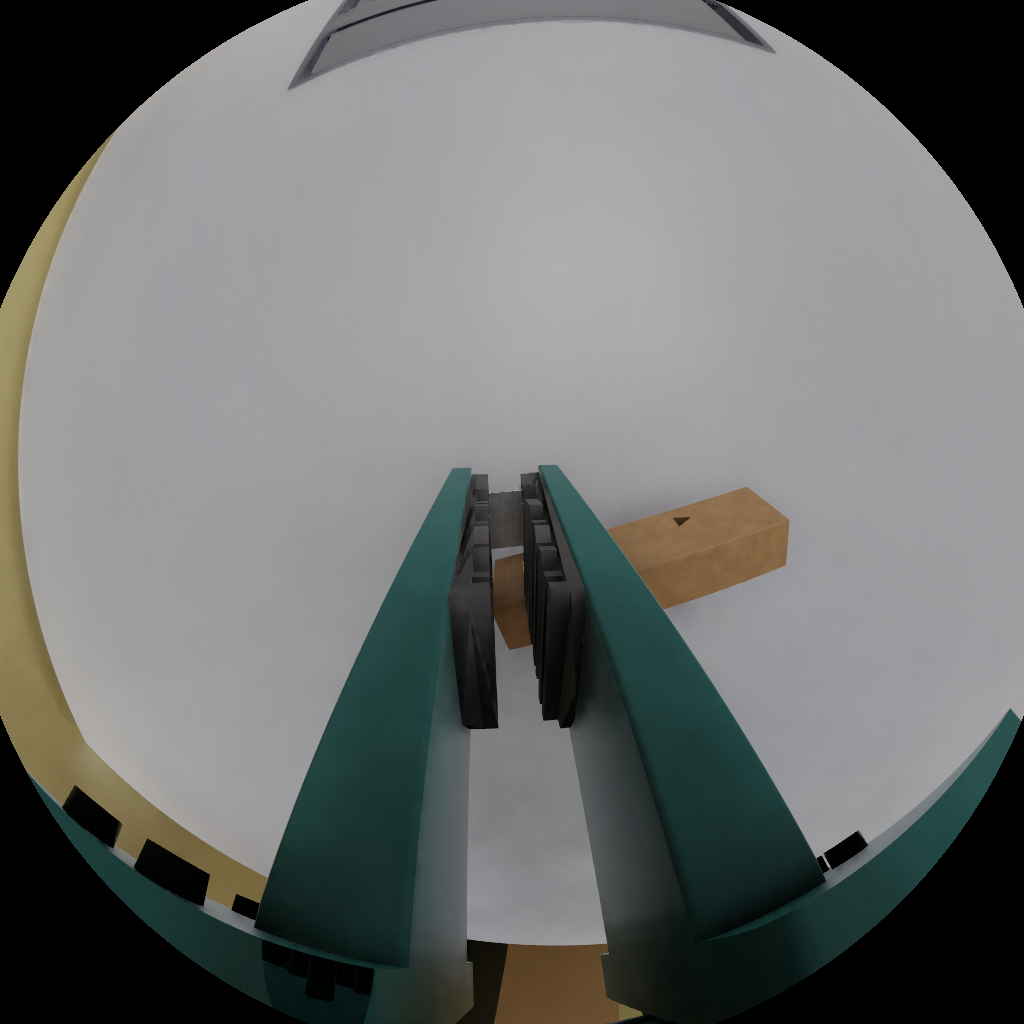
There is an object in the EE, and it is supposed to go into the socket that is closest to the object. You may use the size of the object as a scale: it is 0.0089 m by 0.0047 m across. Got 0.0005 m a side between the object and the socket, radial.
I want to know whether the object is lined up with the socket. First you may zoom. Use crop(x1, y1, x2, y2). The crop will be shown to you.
crop(440, 460, 590, 610)
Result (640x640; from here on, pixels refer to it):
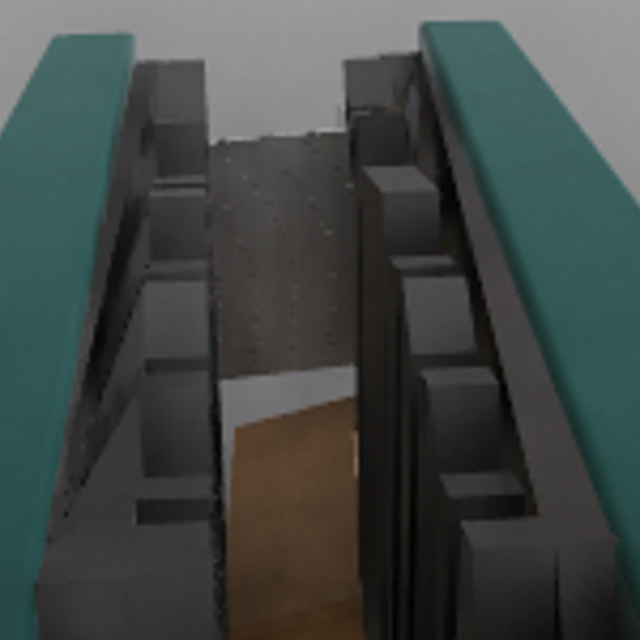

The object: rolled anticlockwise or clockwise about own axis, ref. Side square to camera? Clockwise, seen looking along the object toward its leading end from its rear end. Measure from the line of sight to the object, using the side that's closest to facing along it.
anticlockwise

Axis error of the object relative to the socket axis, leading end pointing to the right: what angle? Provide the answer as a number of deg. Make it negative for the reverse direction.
-17

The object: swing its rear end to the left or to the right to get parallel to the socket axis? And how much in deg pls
left, 17°

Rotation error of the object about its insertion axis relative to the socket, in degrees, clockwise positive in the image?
-12

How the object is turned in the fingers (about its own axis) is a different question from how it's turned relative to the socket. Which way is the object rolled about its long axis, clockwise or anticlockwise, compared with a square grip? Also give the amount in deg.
anticlockwise, 9°

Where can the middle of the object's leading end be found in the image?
x=274, y=352

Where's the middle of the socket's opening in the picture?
x=437, y=428

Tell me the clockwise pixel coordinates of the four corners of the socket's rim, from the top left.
x=353, y=424, x=515, y=380, x=526, y=433, x=354, y=479

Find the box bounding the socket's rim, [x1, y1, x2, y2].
[353, 380, 526, 479]

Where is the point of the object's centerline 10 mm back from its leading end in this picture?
x=268, y=183

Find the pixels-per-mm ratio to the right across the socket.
17.7

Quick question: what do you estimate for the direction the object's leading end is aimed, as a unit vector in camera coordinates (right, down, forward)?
[0.02, 0.91, 0.42]

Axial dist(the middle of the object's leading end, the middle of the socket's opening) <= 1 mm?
no

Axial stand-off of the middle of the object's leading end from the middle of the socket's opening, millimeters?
7.9 mm

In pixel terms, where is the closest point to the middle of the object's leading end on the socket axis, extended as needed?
x=397, y=311

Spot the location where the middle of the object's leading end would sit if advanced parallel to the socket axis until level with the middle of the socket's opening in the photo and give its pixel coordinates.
x=318, y=467

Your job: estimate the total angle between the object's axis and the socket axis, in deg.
17°
